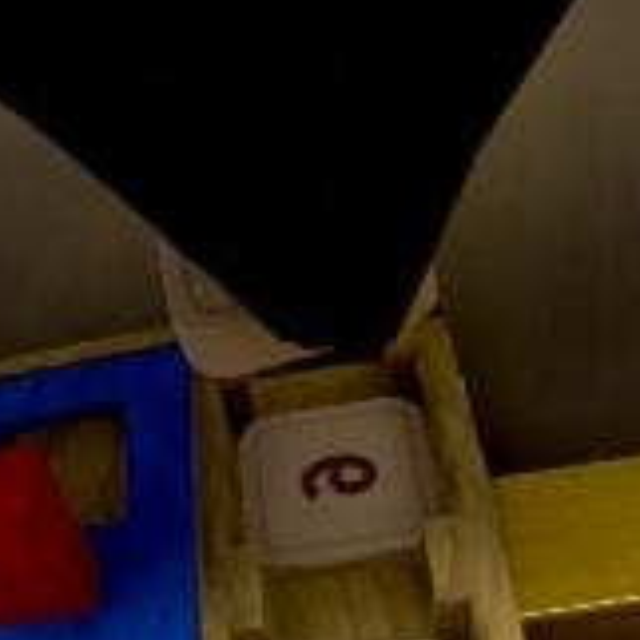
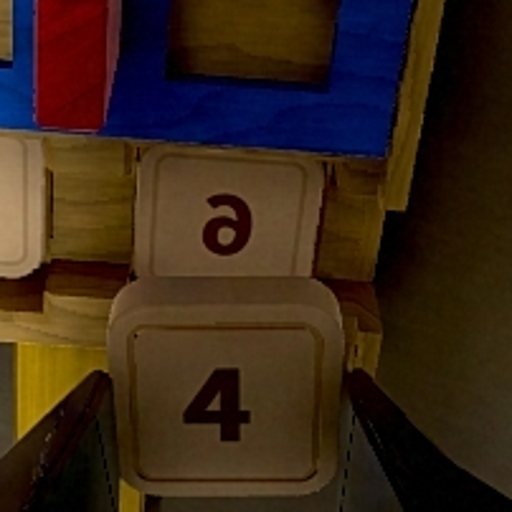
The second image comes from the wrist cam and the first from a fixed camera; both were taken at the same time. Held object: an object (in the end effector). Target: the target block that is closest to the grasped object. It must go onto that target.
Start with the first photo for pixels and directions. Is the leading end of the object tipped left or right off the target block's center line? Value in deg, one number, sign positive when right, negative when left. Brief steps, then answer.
Leading end at [296, 273]
10 mm back along its center line: [275, 205]
If it were straight, that would be at [281, 203]
The difference has a component of 6.3 px left
At about 9.28 px/mm, that's 6.3 / 9.28 = 0.7 mm
Its rear end leans asin(0.7 / 10) = 4° that way, so its leading end points right
=> 4

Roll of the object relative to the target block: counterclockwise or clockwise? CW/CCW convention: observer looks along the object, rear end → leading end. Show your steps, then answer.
Across its leading end, its midline runs from [179, 308] to [414, 239]
Matched to the target block, that would run from [179, 301] to [416, 246]
So it's rolled about 5° counterclockwise
=> Counterclockwise

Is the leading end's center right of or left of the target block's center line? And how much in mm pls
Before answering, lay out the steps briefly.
Leading end at [296, 273], target block at [337, 477]
Gap along the axis ≈ 37.5 mm
Pushed straight on, it lands at [336, 477]
Its miss has a component of 0.7 px left
Scale that way ≈ 7.11 px/mm
Offset = 0.7 / 7.11 = 0.1 mm
=> Left, 0.1 mm
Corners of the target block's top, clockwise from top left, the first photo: [233, 419], [420, 389], [454, 543], [244, 575]
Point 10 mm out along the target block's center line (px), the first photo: [328, 430]
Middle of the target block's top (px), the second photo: [226, 224]
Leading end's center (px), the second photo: [225, 371]
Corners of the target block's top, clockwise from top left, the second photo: [137, 133], [330, 147], [307, 307], [129, 295]
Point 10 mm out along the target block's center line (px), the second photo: [226, 258]
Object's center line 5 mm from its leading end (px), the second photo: [225, 394]
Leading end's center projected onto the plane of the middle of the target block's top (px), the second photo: [226, 223]
